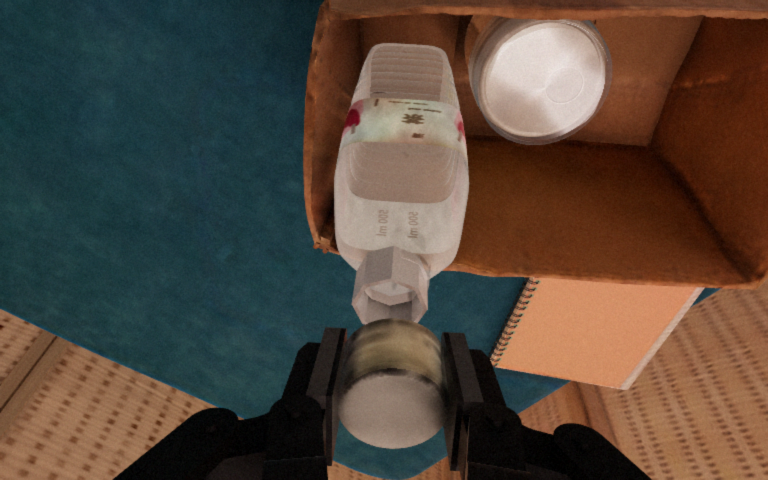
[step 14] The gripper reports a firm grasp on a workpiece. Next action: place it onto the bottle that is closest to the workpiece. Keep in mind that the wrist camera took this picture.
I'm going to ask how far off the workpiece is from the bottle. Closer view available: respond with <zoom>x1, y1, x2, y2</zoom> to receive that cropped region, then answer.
<zoom>300, 220, 530, 450</zoom>
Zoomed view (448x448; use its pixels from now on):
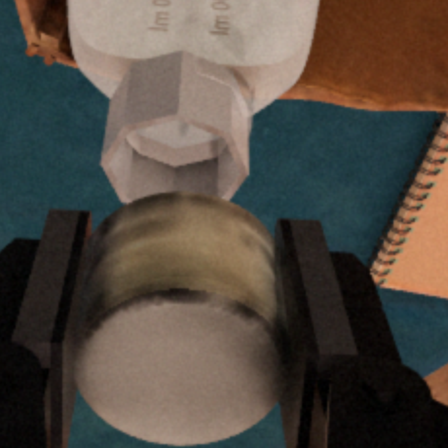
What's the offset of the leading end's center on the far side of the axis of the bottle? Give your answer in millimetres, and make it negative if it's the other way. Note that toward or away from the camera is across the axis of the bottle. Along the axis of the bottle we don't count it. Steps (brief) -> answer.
Leading end at [181, 272], bottle at [174, 168]
Gap along the axis ≈ 22.9 mm
Pushed straight on, it lands at [186, 171]
Its miss has a component of 2.2 px away from the camera
Scale that way ≈ 4.01 px/mm
Offset = 2.2 / 4.01 = 0.5 mm
So: 0.5
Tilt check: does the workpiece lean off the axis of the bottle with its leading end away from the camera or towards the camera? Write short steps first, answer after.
Leading end at [181, 272]
20 mm back along its center line: [181, 367]
If it were straight, that would be at [176, 382]
The difference has a component of 14.0 px towards the camera
At about 4.13 px/mm, that's 14.0 / 4.13 = 3.4 mm
Its back end leans asin(3.4 / 20) = 10° that way, so its leading end points away from the camera
So: Away
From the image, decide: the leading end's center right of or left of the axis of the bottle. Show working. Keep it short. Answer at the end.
Leading end at [181, 272], bottle at [174, 168]
Gap along the axis ≈ 22.9 mm
Pushed straight on, it lands at [186, 171]
Its miss has a component of 11.8 px right
Scale that way ≈ 5.59 px/mm
Offset = 11.8 / 5.59 = 2.1 mm
So: Right
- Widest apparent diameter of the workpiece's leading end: 201 px
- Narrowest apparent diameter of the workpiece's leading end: 157 px
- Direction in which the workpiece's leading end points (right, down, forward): [0.02, -0.46, 0.89]
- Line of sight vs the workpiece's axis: 41°
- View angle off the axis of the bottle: 45°
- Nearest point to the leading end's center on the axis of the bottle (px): [168, 269]
